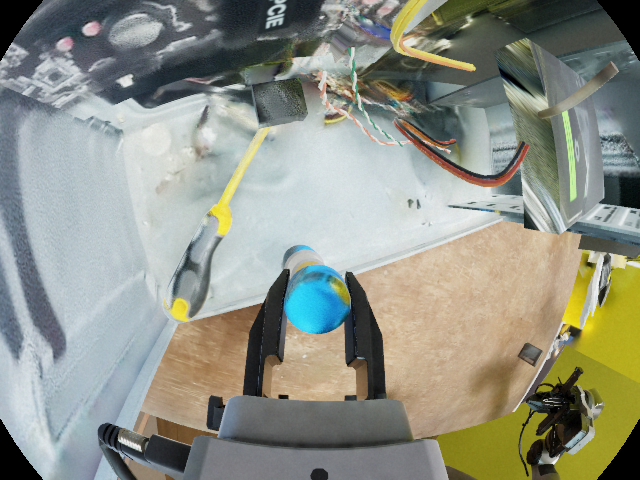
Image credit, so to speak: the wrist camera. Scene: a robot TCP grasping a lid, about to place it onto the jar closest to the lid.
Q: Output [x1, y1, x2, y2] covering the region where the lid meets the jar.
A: [250, 220, 370, 340]
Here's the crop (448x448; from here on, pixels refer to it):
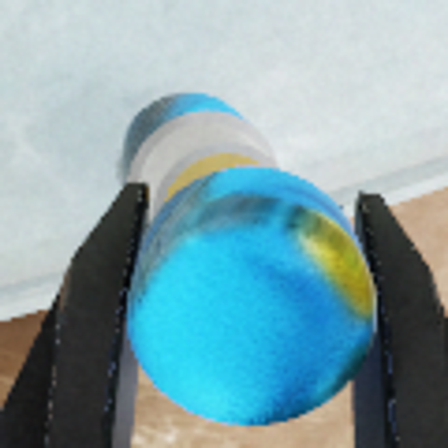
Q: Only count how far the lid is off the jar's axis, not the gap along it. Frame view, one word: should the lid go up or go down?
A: down
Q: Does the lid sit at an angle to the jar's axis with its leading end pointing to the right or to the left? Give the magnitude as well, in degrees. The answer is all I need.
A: 14 deg right
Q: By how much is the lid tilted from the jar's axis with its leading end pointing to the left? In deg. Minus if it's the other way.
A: -14
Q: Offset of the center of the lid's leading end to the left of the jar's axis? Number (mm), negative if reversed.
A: 4.3
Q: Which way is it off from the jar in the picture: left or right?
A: Left
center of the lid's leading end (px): (250, 272)
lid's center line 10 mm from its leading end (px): (251, 299)
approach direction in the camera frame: [-0.26, -0.17, 0.95]
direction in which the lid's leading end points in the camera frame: [-0.03, -0.17, 0.98]
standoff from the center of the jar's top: 36.2 mm
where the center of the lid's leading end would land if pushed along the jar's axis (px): (200, 200)
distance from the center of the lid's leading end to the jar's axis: 5.1 mm
